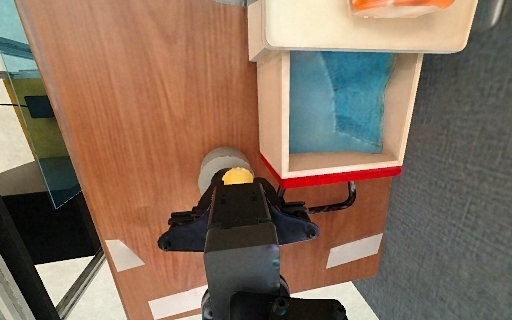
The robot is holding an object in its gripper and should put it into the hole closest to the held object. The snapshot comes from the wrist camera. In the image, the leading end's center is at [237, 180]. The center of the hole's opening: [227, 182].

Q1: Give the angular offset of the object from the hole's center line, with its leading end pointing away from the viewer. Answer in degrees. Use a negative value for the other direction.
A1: -4
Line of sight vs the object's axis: 27°
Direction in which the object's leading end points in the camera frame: [-0.12, -0.37, 0.92]
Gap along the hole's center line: 2.4 mm
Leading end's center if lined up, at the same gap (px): [227, 183]
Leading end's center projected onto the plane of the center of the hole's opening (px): [237, 179]
